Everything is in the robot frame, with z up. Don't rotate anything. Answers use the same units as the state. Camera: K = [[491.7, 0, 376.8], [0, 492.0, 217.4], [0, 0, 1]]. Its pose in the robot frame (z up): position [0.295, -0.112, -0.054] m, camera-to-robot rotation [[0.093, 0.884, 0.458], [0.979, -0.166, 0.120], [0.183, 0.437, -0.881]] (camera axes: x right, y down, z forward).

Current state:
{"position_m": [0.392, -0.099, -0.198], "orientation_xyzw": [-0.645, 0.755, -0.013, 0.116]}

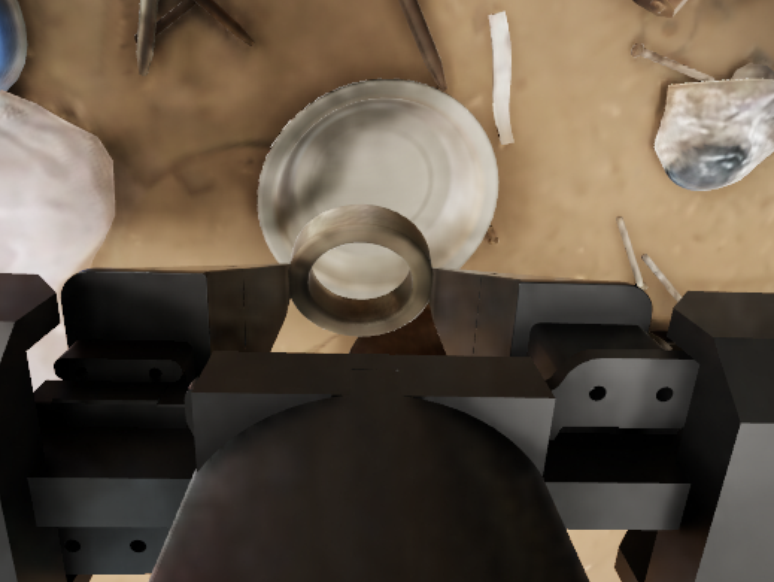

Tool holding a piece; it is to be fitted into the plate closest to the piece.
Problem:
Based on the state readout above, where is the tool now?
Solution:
[0.392, -0.099, -0.198]
